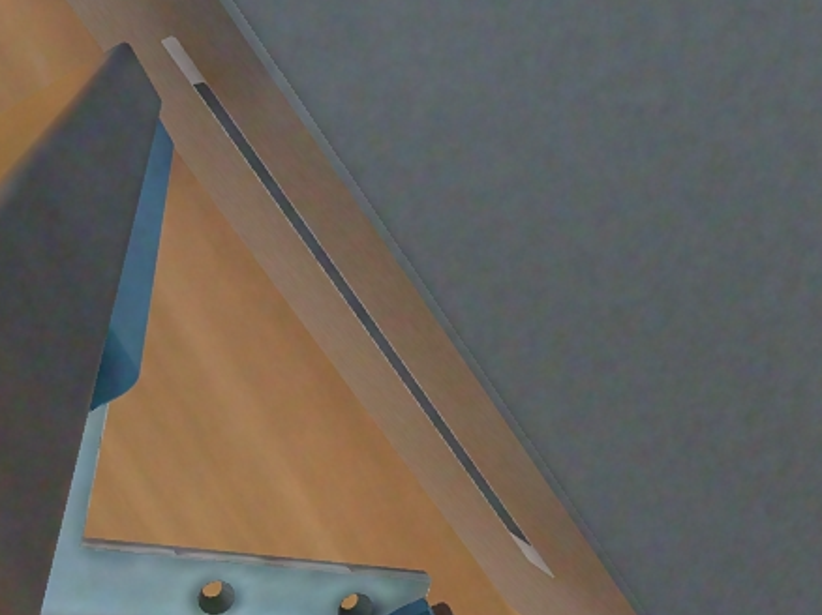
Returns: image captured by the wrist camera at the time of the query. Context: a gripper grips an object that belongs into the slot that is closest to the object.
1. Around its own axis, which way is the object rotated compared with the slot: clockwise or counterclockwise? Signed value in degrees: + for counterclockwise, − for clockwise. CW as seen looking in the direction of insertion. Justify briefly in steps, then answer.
Across its leading end, its midline runs from (147, 145) to (434, 583)
Matched to the slot, that would run from (145, 144) to (438, 587)
So it's rolled about 2° clockwise
Final answer: -2

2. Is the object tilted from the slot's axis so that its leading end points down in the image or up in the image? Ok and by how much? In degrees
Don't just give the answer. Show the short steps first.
Leading end at (303, 384)
20 mm back along its center line: (120, 513)
If it were straight, that would be at (129, 527)
The difference has a component of 16.6 px up in the image
At about 11.32 px/mm, that's 16.6 / 11.32 = 1.5 mm
Its tail end leans asin(1.5 / 20) = 4° that way, so its leading end points down in the image
Final answer: Down, 4°

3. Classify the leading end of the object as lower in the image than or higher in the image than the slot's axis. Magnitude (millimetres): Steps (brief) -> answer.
Leading end at (303, 384), slot at (373, 331)
Gap along the axis ≈ 7.9 mm
Pushed straight in, it lands at (371, 329)
Its miss has a component of 3.3 px up in the image
Scale that way ≈ 11.16 px/mm
Offset = 3.3 / 11.16 = 0.3 mm
Final answer: Higher, 0.3 mm

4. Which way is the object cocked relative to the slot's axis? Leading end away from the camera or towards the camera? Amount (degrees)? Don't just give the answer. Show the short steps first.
If it were straight, the object would be seen about 83° from end-on
It's seen about 85° from end-on
Its tail end leans 85 - 83 = 2° away from the camera, so its leading end points towards the camera
Final answer: Towards, 2°
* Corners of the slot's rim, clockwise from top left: (192, 84), (205, 81), (533, 548), (509, 531)
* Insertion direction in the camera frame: [0.77, -0.63, 0.07]
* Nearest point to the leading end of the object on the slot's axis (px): (306, 387)
